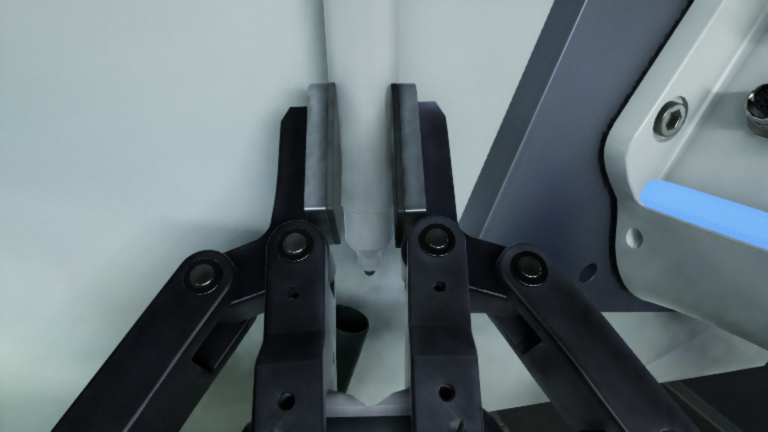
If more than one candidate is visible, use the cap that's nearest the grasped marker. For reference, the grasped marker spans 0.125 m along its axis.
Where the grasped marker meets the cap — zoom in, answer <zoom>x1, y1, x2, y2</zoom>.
<zoom>280, 200, 450, 370</zoom>
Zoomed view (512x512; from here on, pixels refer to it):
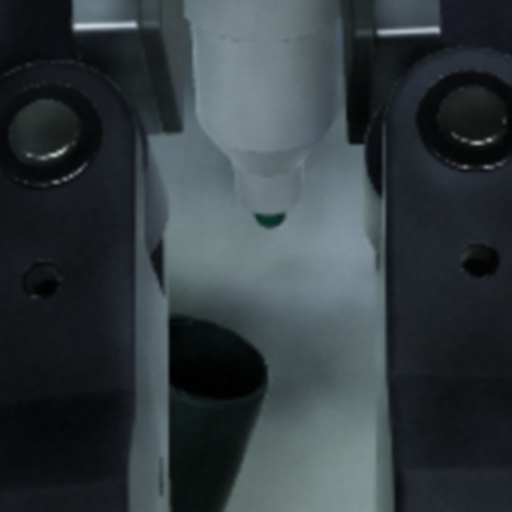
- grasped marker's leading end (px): (270, 223)
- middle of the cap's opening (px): (202, 358)
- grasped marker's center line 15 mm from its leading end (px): (267, 116)
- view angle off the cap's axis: 57°
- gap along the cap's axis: 17.9 mm
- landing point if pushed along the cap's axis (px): (225, 353)
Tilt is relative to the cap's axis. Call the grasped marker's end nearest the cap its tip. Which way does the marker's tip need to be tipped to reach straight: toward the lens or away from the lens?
Toward the lens, by 16°.
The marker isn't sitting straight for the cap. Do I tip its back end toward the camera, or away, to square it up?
Away
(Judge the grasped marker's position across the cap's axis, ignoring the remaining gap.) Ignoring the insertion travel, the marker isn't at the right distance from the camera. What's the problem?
It's too far from the camera.
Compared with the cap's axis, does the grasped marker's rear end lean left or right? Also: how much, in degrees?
16° left
